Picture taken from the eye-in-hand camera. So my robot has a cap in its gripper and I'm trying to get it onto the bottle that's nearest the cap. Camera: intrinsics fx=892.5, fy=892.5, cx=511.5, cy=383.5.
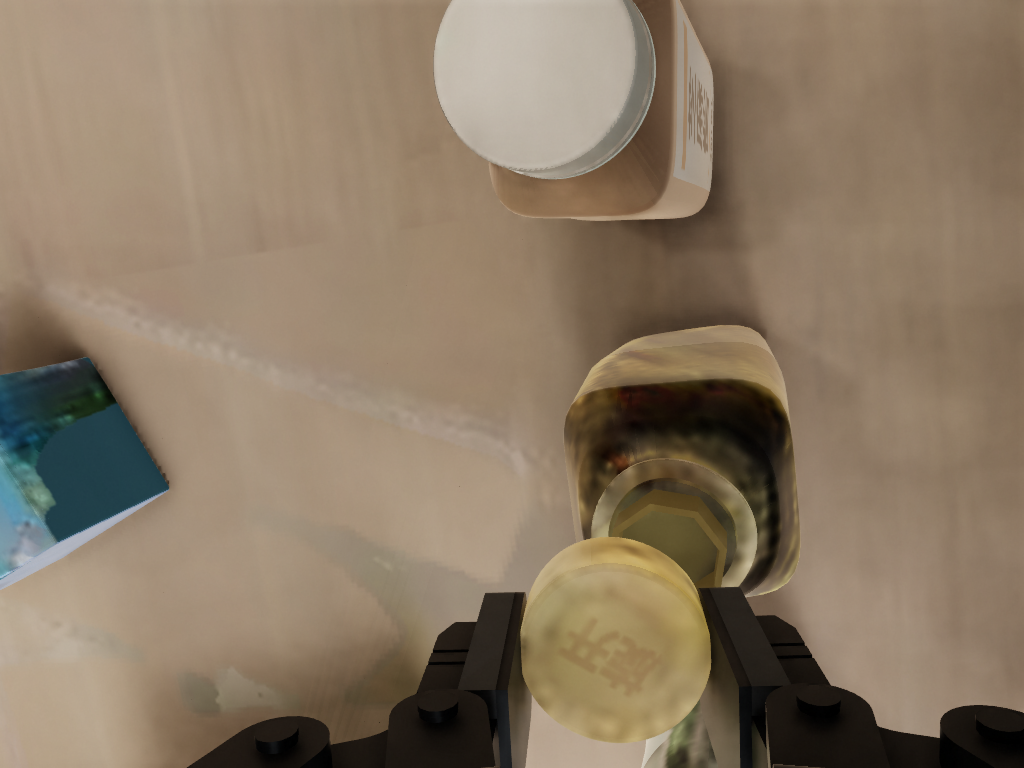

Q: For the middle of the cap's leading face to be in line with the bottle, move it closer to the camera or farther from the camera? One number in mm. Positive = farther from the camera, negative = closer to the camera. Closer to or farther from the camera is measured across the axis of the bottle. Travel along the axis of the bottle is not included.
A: 0.8

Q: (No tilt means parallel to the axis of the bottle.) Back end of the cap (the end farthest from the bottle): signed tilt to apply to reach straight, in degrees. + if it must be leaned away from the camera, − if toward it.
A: 8°

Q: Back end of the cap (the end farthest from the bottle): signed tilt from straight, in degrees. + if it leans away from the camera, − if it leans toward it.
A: -8°

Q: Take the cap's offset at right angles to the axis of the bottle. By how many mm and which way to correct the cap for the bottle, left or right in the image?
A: 6.8 mm right

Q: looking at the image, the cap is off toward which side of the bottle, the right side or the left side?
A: the left side

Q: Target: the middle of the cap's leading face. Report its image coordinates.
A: [613, 620]

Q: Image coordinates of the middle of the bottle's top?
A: [666, 560]

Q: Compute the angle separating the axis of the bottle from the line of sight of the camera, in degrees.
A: 21°

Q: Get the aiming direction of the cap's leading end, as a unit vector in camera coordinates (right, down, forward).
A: [0.06, -0.07, 1.00]

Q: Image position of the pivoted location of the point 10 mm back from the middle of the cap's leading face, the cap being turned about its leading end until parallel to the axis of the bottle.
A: [605, 647]

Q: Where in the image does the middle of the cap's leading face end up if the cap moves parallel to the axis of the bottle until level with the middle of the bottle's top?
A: [634, 548]

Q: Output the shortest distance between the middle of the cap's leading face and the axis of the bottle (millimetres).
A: 6.9 mm
